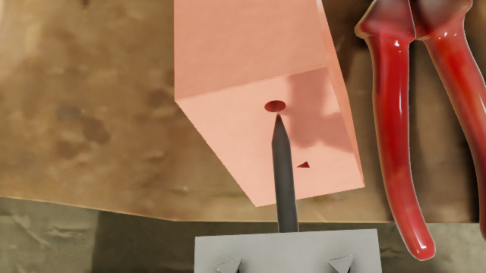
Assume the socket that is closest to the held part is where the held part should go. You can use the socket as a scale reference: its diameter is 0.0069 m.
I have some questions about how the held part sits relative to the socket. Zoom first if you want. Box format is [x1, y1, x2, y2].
[240, 70, 360, 190]
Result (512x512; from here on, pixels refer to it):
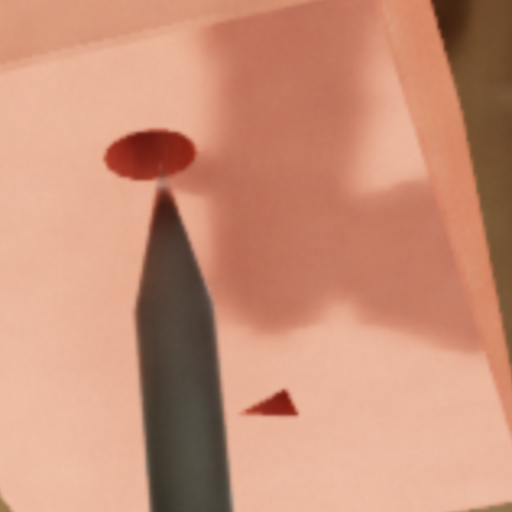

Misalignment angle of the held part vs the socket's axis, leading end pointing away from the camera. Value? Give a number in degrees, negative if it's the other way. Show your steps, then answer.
Leading end at (160, 160)
20 mm back along its center line: (184, 414)
If it were straight, that would be at (187, 395)
The difference has a component of 22.2 px further from the camera
At about 6.41 px/mm, that's 22.2 / 6.41 = 3.5 mm
Its back end leans asin(3.5 / 20) = 10° that way, so its leading end points nearer to the camera
Answer: -10

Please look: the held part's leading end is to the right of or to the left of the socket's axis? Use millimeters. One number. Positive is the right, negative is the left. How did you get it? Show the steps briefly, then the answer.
Leading end at (160, 160), socket at (150, 155)
Gap along the axis ≈ 0.4 mm
Pushed straight in, it lands at (160, 156)
Its miss has a component of 9.5 px to the right
Scale that way ≈ 13.42 px/mm
Offset = 9.5 / 13.42 = 0.7 mm
Answer: 0.7
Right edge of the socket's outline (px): (196, 149)
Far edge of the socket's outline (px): (153, 180)
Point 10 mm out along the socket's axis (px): (162, 269)
